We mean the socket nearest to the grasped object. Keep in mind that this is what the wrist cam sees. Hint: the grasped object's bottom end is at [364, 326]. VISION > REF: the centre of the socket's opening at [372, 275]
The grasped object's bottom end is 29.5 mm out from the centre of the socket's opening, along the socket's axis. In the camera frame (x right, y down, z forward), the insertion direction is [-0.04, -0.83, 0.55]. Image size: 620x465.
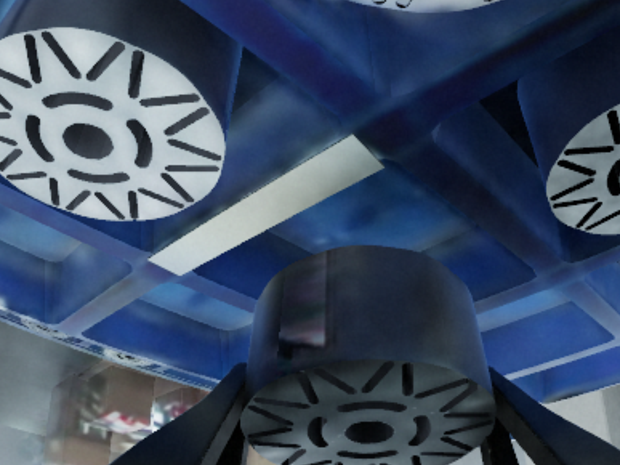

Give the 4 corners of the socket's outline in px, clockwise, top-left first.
[187, 270], [390, 154], [542, 276], [363, 341]
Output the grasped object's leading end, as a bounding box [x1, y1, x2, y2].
[254, 244, 473, 386]
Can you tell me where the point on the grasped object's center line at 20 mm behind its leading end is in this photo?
[366, 375]
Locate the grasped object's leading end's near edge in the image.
[359, 244]
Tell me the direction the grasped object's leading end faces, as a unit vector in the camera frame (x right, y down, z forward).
[-0.04, -0.63, 0.77]
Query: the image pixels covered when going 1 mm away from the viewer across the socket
1.2
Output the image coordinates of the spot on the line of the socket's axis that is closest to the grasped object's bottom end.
[376, 345]
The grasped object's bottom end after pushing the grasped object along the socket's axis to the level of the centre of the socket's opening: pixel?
[361, 251]
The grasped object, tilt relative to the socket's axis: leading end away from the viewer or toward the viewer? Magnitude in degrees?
17° away
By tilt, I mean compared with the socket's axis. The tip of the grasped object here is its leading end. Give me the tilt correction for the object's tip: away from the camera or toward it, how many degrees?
Toward the camera, 17°
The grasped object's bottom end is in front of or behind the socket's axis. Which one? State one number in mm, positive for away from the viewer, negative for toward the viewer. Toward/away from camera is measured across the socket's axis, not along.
-20
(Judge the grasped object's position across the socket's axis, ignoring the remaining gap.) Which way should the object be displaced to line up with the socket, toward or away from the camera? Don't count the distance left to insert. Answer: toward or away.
away
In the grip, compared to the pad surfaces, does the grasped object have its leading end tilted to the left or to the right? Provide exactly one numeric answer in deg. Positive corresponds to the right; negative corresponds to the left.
-1
